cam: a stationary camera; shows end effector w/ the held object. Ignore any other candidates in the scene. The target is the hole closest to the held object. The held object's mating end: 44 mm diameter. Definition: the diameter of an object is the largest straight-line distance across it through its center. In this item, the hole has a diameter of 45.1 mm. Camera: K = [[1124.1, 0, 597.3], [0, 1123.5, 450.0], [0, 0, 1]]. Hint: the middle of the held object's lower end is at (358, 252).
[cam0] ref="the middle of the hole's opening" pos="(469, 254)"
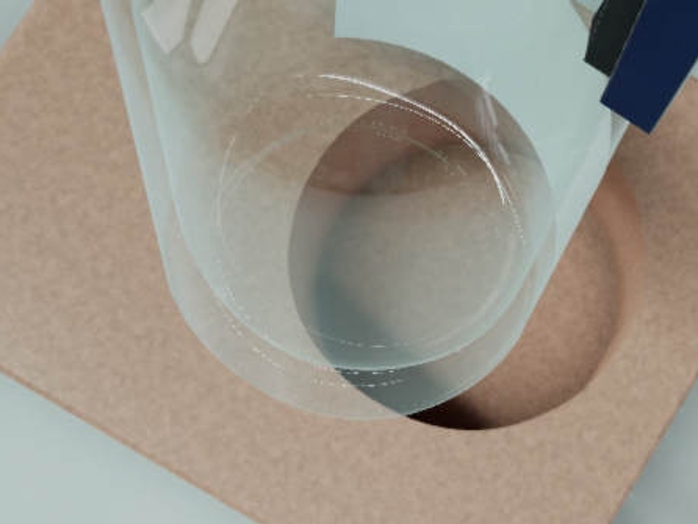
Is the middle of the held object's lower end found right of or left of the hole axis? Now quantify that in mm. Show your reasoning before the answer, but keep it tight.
Bottom at (358, 252), hole at (469, 254)
Gap along the axis ≈ 5.3 mm
Pushed straight in, it lands at (361, 261)
Its miss has a component of 107.9 px left
Scale that way ≈ 7.97 px/mm
Offset = 107.9 / 7.97 = 13.5 mm
So: Left, 13.5 mm
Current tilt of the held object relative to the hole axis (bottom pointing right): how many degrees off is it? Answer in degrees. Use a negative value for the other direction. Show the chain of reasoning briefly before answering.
Bottom at (358, 252)
30 mm back along its center line: (373, 119)
If it were straight, that would be at (329, 181)
The difference has a component of 42.9 px right
At about 10.63 px/mm, that's 42.9 / 10.63 = 4.0 mm
Its top leans asin(4.0 / 30) = 8° that way, so its bottom points left
So: -8
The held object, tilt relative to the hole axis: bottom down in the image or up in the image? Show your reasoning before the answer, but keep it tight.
Bottom at (358, 252)
30 mm back along its center line: (373, 119)
If it were straight, that would be at (329, 181)
The difference has a component of 66.3 px up in the image
At about 10.27 px/mm, that's 66.3 / 10.27 = 6.5 mm
Its top leans asin(6.5 / 30) = 13° that way, so its bottom points down in the image
So: Down
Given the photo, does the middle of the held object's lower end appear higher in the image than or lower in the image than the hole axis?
Lower
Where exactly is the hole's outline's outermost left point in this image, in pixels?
(286, 249)
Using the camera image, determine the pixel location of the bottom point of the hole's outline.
(468, 432)
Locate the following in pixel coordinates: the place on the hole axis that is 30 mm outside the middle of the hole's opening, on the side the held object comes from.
(472, 188)
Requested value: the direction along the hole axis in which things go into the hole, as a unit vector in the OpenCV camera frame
[-0.12, 0.05, 0.99]
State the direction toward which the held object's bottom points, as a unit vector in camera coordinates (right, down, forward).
[-0.25, 0.26, 0.93]
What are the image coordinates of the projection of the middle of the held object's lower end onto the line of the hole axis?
(470, 244)
